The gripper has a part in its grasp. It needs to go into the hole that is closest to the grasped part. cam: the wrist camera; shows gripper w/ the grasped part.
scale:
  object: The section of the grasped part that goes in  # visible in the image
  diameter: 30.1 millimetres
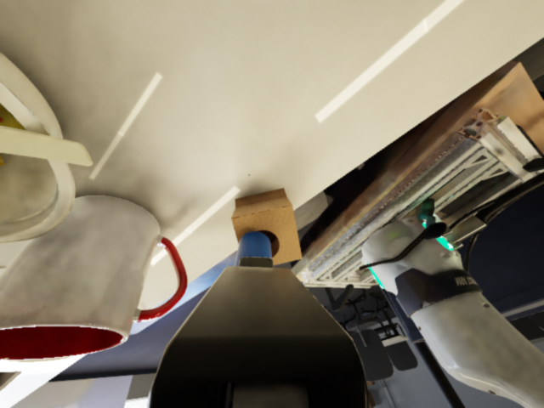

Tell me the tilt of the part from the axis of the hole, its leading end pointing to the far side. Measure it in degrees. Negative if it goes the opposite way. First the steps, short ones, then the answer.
If it were straight, the part would be seen about 27° from end-on
It's seen about 31° from end-on
Its back end leans 31 - 27 = 4° to the far side, so its leading end points to the near side
Answer: -4
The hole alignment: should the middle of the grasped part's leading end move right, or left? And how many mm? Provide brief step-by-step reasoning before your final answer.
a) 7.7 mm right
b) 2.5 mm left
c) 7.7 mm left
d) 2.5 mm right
Leading end at [254, 245], hole at [263, 245]
Gap along the axis ≈ 1.1 mm
Pushed straight in, it lands at [254, 245]
Its miss has a component of 8.2 px left
Scale that way ≈ 1.06 px/mm
Offset = 8.2 / 1.06 = 7.7 mm
Answer: a
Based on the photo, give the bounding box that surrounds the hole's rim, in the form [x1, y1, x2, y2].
[246, 230, 279, 260]
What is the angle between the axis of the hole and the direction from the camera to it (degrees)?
27 deg
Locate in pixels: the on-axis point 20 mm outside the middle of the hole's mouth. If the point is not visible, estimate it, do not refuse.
[263, 256]
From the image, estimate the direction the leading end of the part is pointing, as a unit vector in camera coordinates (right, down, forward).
[-0.05, -0.32, 0.95]
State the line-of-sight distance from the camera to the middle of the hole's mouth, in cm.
18.4 cm
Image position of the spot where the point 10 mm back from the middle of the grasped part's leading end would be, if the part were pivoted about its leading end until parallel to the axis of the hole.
[254, 250]
